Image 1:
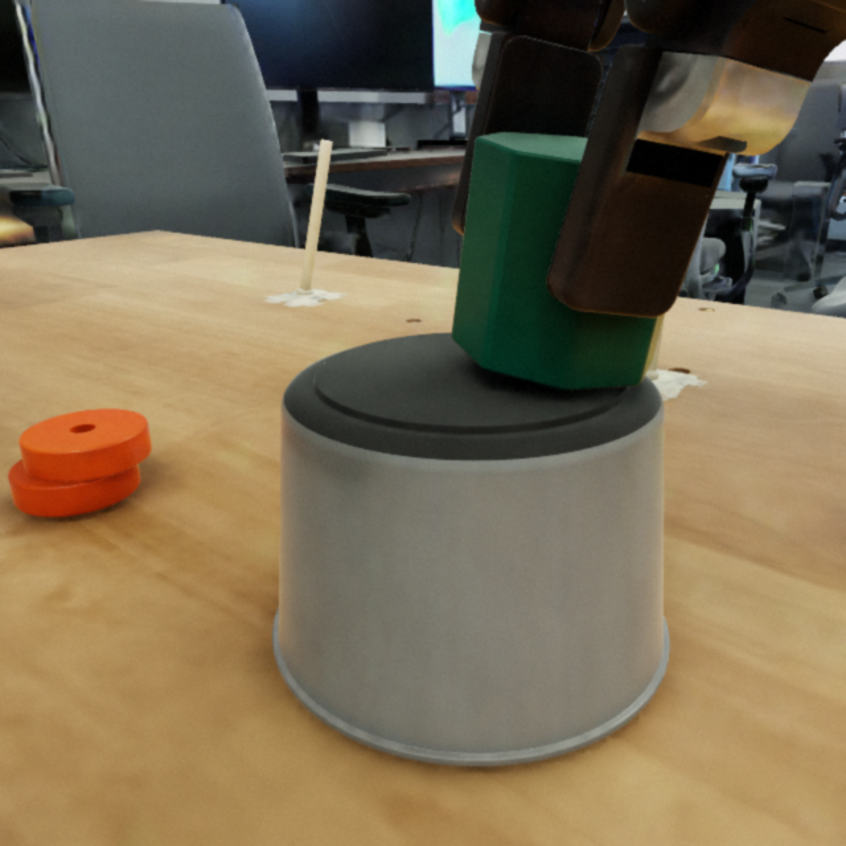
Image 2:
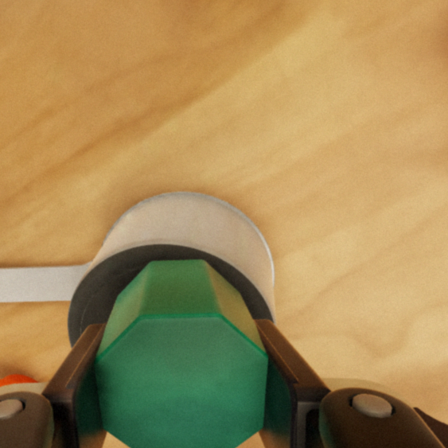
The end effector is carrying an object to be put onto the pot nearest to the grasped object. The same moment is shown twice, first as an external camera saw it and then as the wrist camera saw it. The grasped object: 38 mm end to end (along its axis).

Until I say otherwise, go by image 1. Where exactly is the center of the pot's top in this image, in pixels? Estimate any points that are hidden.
(469, 370)
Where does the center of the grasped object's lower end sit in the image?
(551, 349)
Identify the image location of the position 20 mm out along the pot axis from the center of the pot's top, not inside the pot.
(470, 268)
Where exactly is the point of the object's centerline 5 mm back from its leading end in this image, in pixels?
(556, 325)
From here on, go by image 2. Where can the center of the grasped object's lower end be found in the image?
(178, 317)
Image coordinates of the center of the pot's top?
(165, 349)
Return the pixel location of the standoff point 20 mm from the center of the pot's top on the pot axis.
(155, 389)
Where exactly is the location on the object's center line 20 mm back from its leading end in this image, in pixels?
(179, 350)
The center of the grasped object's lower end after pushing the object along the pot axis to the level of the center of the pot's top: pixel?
(179, 311)
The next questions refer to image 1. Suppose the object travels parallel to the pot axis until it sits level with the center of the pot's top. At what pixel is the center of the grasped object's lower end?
(550, 368)
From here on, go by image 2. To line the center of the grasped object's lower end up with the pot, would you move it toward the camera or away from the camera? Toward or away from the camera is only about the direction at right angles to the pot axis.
Away
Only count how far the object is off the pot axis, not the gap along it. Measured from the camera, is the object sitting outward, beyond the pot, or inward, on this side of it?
Inward
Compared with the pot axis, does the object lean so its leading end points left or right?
Left
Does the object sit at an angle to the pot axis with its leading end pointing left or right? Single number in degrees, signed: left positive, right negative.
+6
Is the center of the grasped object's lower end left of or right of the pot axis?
Right
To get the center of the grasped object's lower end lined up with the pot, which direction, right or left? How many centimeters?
0.16 cm left
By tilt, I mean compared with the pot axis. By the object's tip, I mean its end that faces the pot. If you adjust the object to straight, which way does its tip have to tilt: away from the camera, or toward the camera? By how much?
Toward the camera, 6 degrees
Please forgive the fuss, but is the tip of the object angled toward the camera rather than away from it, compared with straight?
No
